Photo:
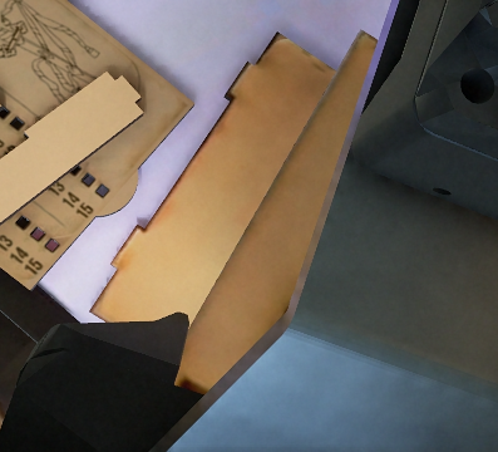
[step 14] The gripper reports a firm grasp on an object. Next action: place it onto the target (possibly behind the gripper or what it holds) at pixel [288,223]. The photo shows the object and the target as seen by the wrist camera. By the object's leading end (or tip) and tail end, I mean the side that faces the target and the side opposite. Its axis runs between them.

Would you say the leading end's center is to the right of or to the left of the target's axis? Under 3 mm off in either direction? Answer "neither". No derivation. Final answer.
left
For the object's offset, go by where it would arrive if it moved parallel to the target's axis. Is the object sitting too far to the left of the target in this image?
Yes
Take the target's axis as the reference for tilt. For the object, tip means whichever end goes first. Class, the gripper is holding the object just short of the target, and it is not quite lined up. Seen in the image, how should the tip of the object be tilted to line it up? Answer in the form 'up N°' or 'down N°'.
up 5°
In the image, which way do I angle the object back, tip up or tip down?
Tip up
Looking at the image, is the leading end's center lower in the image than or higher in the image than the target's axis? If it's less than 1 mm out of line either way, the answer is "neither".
lower
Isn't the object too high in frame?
No
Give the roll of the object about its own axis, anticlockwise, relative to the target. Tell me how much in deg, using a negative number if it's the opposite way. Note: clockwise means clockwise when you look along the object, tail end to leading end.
1
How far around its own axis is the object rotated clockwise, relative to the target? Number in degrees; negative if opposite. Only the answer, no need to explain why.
-1
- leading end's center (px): x=299, y=215
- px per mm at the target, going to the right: 2.8
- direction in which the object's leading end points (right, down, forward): [-0.23, 0.28, 0.93]
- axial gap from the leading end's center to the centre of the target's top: 3.43 cm
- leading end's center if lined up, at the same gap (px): x=314, y=200
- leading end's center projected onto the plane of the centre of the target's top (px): x=274, y=236
